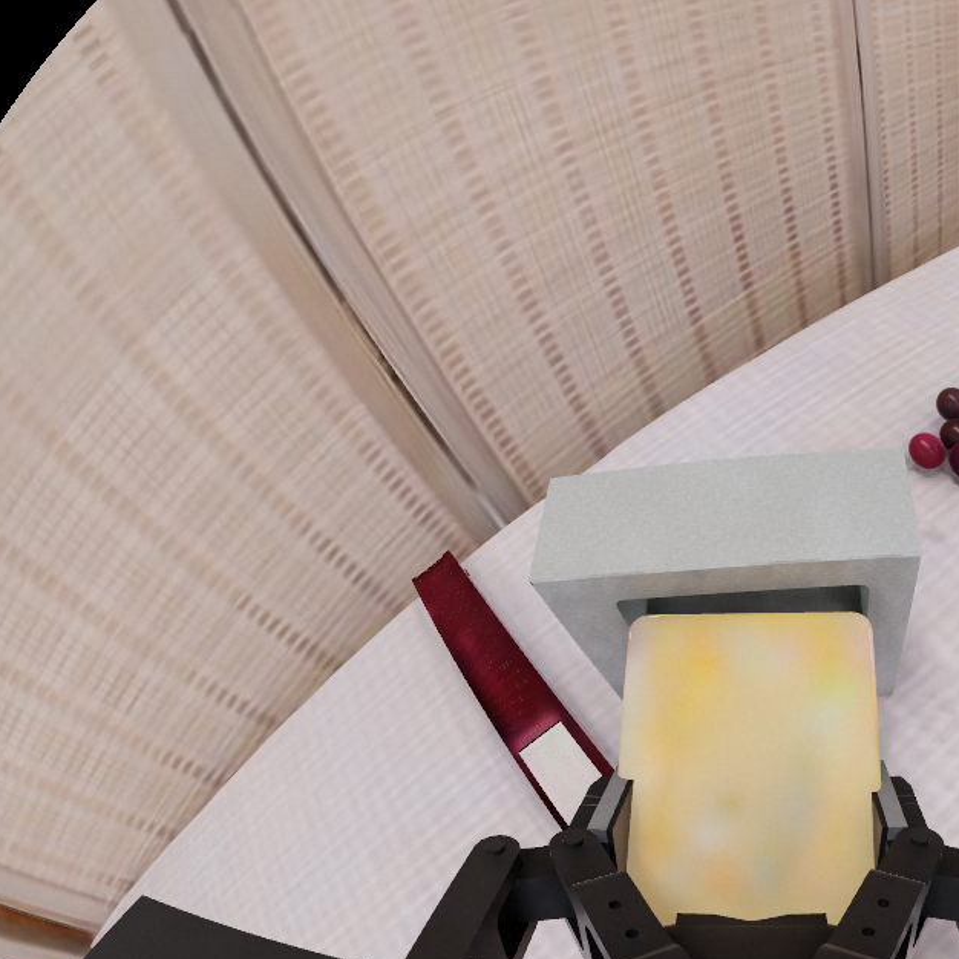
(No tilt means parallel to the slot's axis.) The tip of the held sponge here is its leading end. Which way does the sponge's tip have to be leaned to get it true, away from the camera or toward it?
Away
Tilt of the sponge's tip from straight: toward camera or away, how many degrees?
Toward, 3.9°
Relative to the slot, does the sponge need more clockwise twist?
No.
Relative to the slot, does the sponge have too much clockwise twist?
Yes.
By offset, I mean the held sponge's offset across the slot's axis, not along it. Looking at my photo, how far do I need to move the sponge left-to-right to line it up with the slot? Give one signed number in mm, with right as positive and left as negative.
-2 mm
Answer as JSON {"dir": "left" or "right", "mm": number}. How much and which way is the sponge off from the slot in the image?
{"dir": "right", "mm": 2}
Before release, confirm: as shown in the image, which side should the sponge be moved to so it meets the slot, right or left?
Left
